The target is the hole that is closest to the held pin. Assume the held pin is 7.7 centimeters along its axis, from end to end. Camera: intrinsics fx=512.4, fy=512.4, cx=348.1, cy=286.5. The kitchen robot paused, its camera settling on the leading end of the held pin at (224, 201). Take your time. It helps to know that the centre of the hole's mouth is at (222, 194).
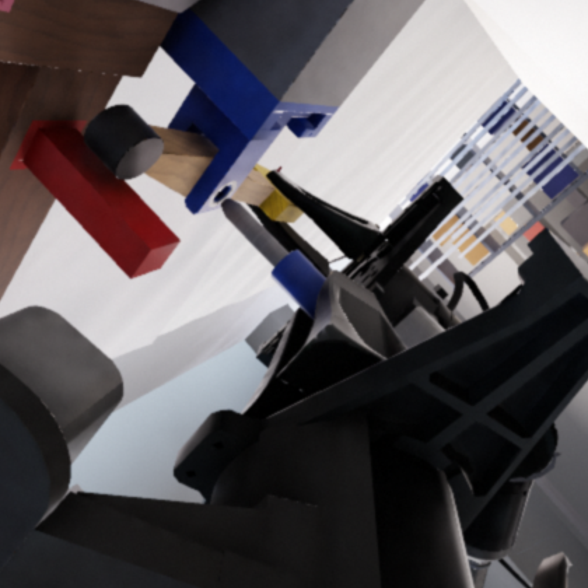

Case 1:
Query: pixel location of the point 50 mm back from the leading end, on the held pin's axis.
(311, 291)

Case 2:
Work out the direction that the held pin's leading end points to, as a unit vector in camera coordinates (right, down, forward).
[-0.70, -0.71, 0.09]

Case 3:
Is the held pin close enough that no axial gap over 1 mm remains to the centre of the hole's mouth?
no

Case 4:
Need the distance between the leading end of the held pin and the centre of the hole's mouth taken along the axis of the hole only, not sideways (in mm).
5.2 mm

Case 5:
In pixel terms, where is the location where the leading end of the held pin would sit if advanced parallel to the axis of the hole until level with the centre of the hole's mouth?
(215, 192)

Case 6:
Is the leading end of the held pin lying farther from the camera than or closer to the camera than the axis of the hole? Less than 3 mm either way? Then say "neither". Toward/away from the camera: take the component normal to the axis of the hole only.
closer

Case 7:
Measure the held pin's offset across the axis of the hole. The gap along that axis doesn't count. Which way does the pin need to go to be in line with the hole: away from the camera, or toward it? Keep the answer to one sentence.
It needs to go away from the camera.

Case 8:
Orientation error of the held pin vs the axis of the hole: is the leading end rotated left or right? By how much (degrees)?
0 deg

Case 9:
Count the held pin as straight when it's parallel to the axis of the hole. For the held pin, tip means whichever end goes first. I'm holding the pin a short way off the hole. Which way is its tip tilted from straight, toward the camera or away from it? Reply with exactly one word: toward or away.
away
